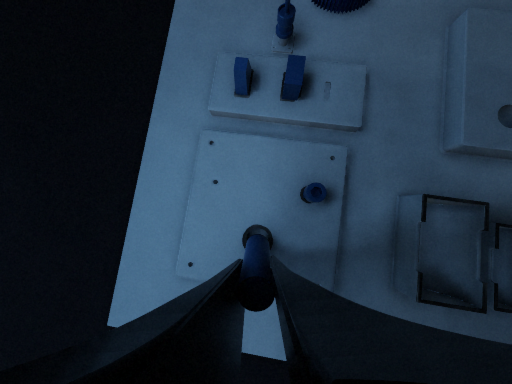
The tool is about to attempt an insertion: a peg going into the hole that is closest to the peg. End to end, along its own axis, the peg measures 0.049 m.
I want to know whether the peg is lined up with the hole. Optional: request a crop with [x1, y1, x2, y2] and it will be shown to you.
[190, 210, 300, 320]
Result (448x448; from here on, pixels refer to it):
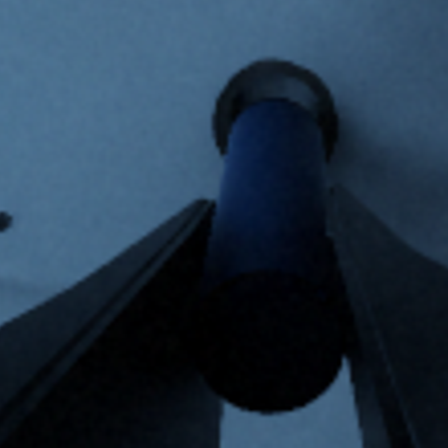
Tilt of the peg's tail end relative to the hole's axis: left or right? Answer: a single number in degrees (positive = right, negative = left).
1
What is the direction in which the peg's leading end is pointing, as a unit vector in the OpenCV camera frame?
[0.03, -0.11, 0.99]
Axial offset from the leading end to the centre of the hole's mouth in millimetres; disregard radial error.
Unclear when looking along the axis: about 0 to 7 mm. A side view would help.
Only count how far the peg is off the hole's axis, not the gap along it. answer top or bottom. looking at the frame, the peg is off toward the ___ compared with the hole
bottom
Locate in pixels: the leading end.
(275,141)
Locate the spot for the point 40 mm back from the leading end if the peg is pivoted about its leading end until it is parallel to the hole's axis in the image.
(263,215)
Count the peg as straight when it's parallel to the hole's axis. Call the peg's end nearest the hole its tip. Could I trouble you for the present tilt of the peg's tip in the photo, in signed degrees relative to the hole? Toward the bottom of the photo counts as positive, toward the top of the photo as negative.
-12°
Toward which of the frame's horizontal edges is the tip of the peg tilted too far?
Toward the top edge
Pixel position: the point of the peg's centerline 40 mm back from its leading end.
(270,289)
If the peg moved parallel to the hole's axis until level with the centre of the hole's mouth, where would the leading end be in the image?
(276,138)
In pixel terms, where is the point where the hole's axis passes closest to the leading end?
(275,126)
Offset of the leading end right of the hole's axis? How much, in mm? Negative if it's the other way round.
0.1
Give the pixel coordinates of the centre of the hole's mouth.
(275,124)
